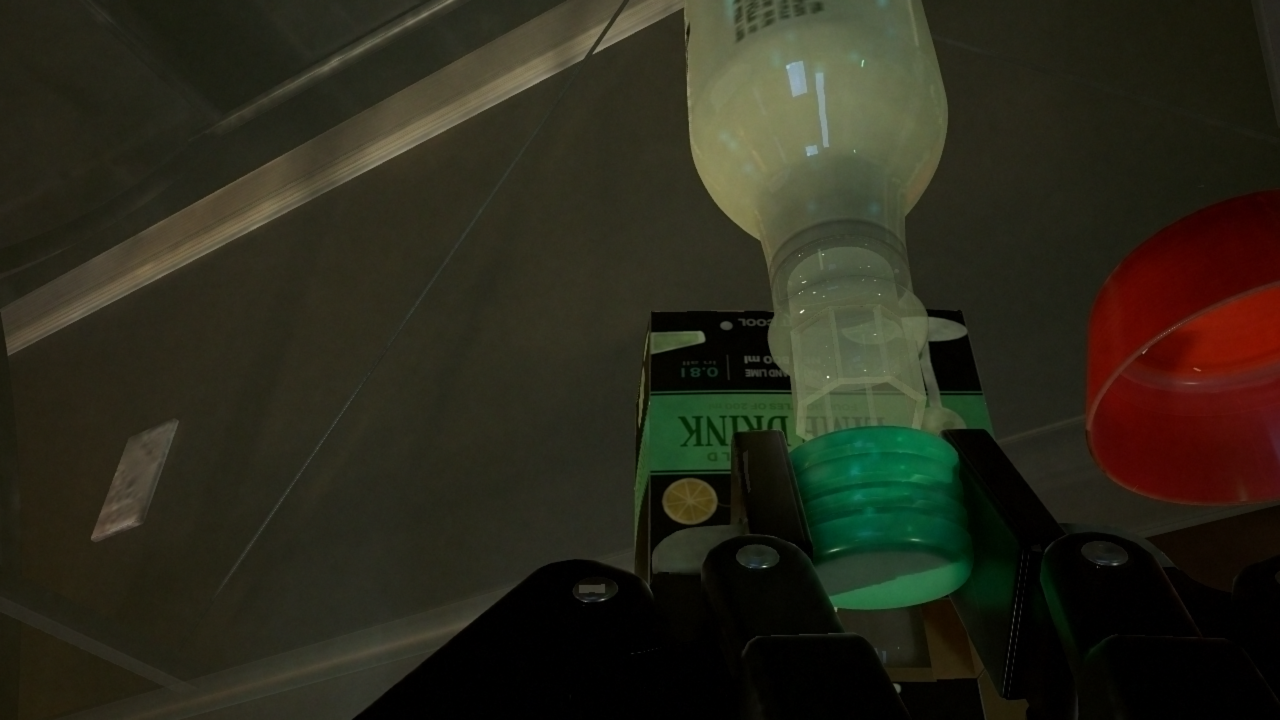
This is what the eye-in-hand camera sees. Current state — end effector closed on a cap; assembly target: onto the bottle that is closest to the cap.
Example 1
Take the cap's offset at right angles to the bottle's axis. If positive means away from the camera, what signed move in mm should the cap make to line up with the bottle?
+2.9 mm
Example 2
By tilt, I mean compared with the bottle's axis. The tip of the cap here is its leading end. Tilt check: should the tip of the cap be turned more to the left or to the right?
left
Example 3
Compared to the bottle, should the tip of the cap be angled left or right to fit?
Left.
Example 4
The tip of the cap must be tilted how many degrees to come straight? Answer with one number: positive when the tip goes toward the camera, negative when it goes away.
-8°
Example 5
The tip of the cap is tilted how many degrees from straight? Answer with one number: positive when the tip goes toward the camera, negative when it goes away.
+8°
